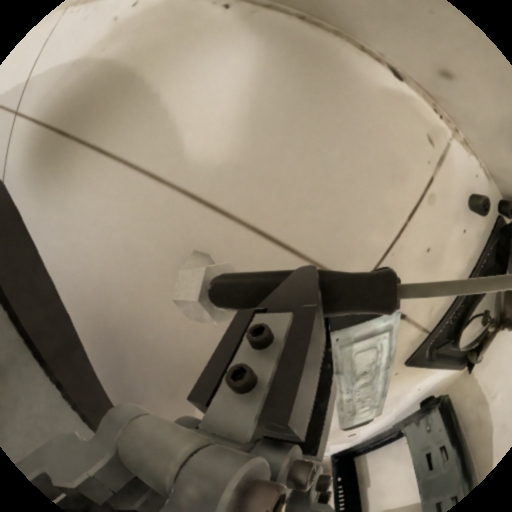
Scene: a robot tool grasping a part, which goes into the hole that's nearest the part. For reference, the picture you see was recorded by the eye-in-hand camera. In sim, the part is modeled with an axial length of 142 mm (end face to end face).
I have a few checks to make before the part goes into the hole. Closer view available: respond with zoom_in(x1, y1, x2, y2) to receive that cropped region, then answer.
zoom_in(120, 180, 340, 400)
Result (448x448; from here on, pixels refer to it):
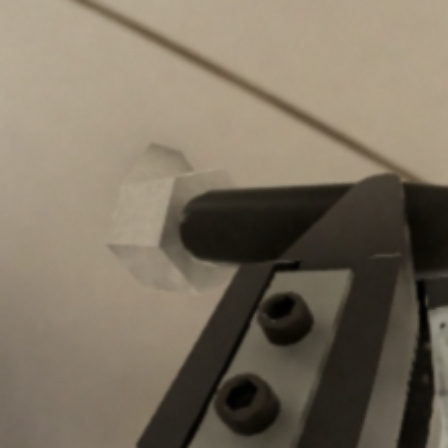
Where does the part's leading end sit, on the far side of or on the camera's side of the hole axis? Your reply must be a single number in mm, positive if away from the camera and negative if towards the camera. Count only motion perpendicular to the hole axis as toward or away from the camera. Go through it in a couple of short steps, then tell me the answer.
Leading end at (199,227), hole at (211,229)
Gap along the axis ≈ 5.8 mm
Pushed straight in, it lands at (185,227)
Its miss has a component of 26.4 px towards the camera
Scale that way ≈ 2.95 px/mm
Offset = 26.4 / 2.95 = 8.9 mm
Final answer: -8.9
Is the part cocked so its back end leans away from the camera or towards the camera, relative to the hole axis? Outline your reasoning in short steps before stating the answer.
Leading end at (199,227)
50 mm back along its center line: (398,231)
If it were straight, that would be at (386,218)
The difference has a component of 12.6 px away from the camera
At about 2.44 px/mm, that's 12.6 / 2.44 = 5.2 mm
Its back end leans asin(5.2 / 50) = 6° that way, so its leading end points towards the camera
Final answer: away
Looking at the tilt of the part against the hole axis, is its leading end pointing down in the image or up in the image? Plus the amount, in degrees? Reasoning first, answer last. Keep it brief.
Leading end at (199,227)
50 mm back along its center line: (398,231)
If it were straight, that would be at (386,218)
The difference has a component of 14.6 px down in the image
At about 5.58 px/mm, that's 14.6 / 5.58 = 2.6 mm
Its back end leans asin(2.6 / 50) = 3° that way, so its leading end points up in the image
Final answer: up, 3 degrees
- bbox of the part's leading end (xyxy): [175, 194, 221, 260]
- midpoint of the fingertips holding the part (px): (393,213)
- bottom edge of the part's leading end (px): (199,260)
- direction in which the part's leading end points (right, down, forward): [-0.82, 0.07, 0.57]
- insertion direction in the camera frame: [-0.76, 0.13, 0.64]
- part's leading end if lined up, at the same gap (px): (226,228)
